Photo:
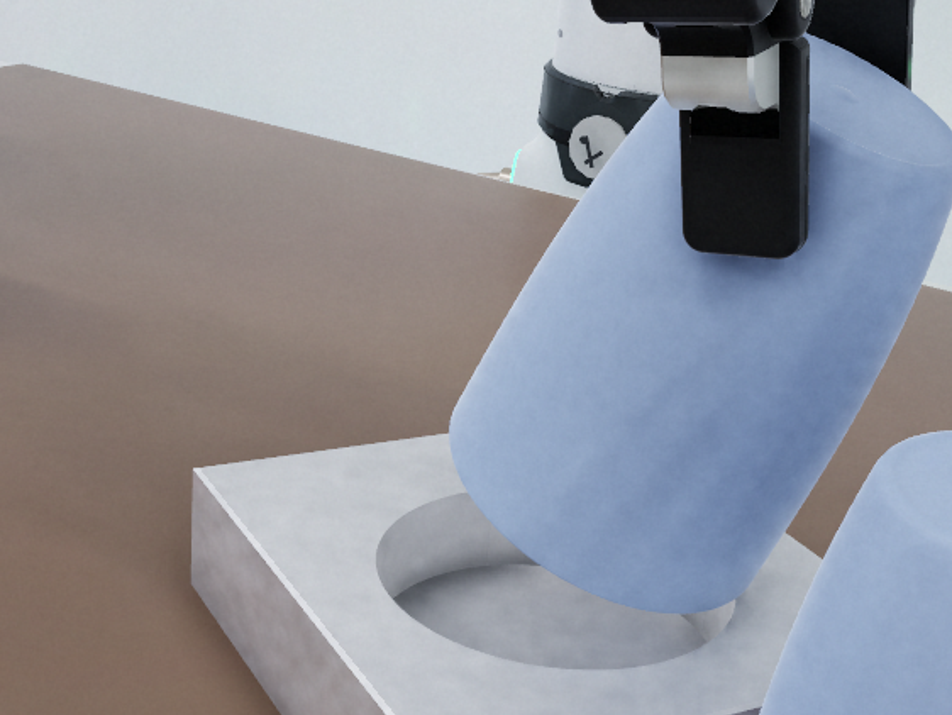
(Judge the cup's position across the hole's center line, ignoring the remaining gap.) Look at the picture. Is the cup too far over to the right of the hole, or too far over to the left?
right

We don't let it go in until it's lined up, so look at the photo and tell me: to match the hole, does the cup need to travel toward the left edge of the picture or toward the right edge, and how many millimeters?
Toward the left edge, 8.7 mm

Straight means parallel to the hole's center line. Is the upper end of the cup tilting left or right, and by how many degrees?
Right, 19 degrees

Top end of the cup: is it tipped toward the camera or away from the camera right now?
toward

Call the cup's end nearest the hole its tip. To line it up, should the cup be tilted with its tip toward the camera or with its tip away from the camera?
Tilt it 10° with its tip toward the camera.

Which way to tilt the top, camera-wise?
Away from the camera.

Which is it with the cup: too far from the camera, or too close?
Too far from the camera, 12.0 mm.

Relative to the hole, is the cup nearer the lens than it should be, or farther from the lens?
Farther

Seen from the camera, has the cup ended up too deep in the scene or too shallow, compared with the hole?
Too deep
